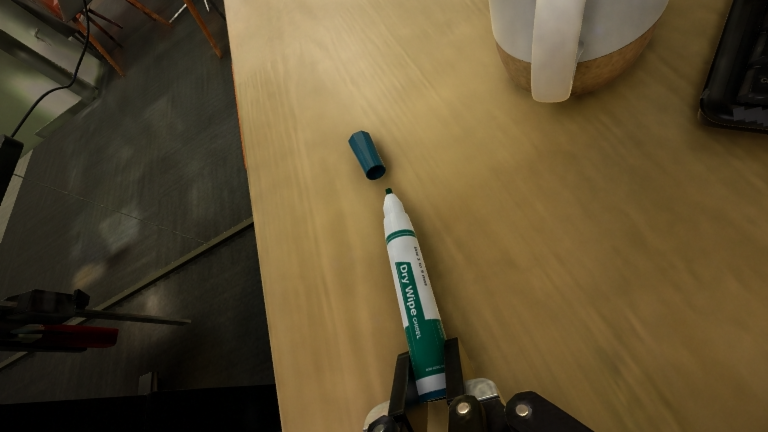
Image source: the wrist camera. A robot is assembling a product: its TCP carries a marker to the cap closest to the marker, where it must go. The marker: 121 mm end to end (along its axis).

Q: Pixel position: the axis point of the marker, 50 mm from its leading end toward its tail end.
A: [405, 257]
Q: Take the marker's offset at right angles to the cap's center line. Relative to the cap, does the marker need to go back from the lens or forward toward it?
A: Back from the lens, 2.3 mm.
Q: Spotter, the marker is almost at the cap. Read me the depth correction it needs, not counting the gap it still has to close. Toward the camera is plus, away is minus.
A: -2.3 mm
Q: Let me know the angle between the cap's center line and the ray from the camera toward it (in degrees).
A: 50°
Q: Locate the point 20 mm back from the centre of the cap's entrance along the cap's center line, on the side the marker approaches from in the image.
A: [386, 193]
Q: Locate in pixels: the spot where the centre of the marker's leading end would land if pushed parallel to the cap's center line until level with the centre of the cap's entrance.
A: [378, 168]
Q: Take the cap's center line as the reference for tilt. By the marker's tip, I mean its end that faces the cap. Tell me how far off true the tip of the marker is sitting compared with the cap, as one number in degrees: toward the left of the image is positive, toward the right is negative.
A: -10°
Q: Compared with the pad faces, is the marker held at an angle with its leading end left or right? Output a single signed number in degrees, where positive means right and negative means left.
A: 1
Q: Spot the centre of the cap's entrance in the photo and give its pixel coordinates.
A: [375, 172]
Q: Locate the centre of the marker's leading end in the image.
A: [388, 188]
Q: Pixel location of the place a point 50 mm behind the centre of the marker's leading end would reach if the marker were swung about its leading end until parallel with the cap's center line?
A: [421, 252]
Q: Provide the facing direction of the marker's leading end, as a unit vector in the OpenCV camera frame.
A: [-0.19, -0.81, 0.55]
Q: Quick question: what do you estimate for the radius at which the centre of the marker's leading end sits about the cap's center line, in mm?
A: 3.5 mm
